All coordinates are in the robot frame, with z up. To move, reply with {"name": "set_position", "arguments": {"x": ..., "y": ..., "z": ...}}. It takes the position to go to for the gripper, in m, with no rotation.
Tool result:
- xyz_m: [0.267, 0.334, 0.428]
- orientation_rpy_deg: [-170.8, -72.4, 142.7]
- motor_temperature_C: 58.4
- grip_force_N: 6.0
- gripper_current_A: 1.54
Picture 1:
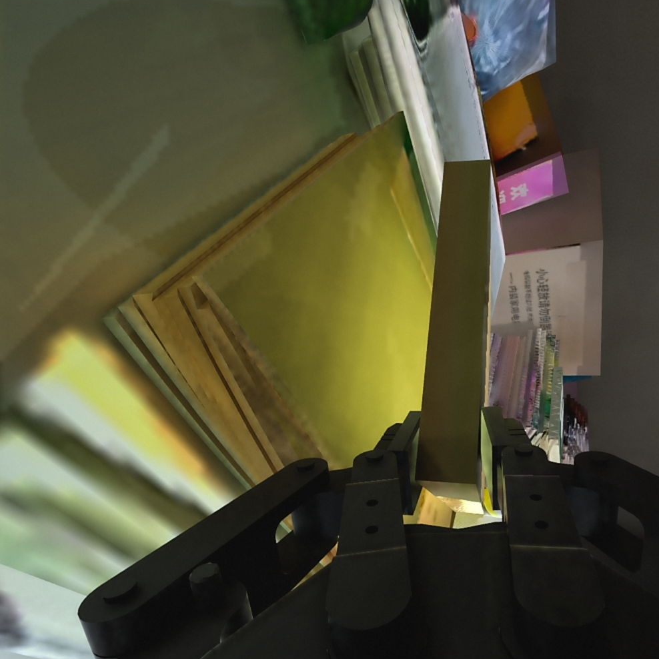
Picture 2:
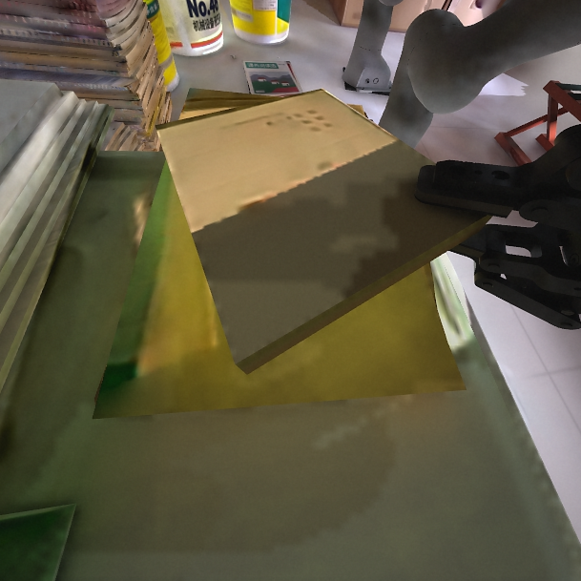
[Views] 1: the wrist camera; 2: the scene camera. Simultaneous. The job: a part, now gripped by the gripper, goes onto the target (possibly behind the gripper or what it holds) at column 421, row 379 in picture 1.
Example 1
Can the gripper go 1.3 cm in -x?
{"name": "set_position", "arguments": {"x": 0.254, "y": 0.334, "z": 0.428}}
